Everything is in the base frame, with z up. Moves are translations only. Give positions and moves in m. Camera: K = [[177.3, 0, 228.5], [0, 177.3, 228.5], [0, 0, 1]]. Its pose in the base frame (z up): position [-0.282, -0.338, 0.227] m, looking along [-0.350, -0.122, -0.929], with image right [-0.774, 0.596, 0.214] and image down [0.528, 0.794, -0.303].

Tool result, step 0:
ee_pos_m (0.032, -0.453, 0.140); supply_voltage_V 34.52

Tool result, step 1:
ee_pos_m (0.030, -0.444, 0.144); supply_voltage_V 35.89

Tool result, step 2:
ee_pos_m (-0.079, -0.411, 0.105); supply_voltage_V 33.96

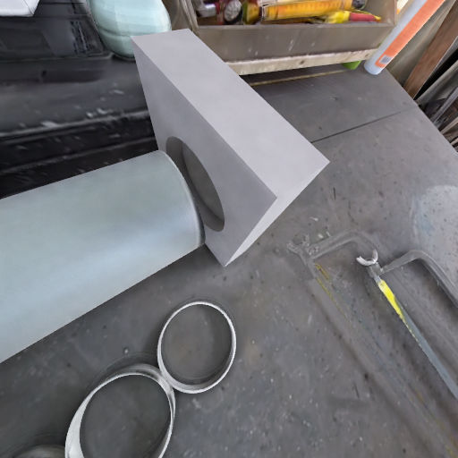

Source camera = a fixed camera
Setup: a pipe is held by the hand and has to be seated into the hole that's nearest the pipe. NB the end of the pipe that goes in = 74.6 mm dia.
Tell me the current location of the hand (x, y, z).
(-0.079, -0.411, 0.105)
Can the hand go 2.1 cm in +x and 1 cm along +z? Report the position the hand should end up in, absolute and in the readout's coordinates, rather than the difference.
(-0.058, -0.411, 0.115)
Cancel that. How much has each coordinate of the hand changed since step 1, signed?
(-0.109, 0.033, -0.039)
